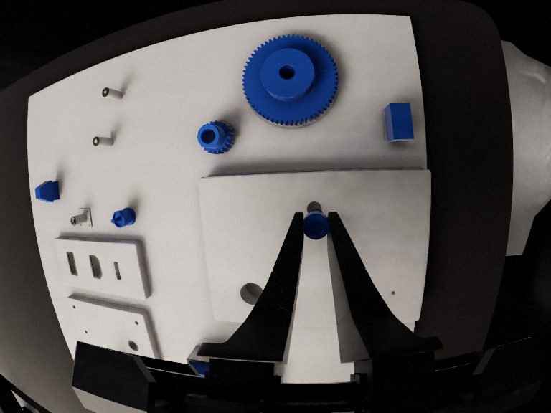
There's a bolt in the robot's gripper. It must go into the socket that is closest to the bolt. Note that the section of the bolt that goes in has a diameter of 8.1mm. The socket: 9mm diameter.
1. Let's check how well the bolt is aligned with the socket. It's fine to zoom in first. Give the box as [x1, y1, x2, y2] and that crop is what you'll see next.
[260, 150, 360, 250]
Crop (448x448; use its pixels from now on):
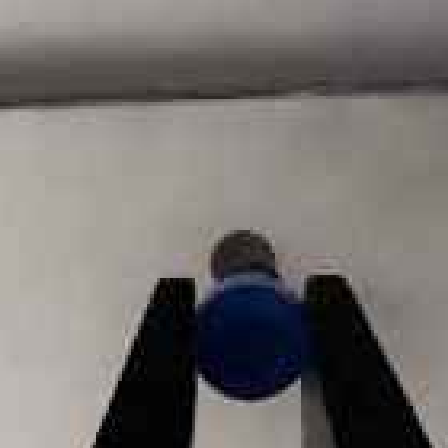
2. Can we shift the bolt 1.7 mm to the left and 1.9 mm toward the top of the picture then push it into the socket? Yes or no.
Yes. It's already straight, so go ahead.
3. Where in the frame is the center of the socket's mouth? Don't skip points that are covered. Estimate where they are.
(244,263)
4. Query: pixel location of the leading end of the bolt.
(254,294)
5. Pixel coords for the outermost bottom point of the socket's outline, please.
(243,295)
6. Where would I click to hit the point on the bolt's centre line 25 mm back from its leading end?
(250,338)
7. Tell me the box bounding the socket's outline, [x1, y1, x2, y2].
[211, 230, 276, 295]
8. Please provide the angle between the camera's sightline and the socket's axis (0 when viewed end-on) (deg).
9 deg
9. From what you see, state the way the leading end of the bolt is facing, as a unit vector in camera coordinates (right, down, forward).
[0.16, -0.16, 0.97]
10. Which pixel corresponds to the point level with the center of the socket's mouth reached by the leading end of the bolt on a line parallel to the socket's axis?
(256,276)
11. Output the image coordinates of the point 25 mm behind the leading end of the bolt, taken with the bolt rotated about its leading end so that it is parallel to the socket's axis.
(249,336)
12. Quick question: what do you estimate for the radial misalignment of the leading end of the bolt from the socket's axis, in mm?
2.6 mm
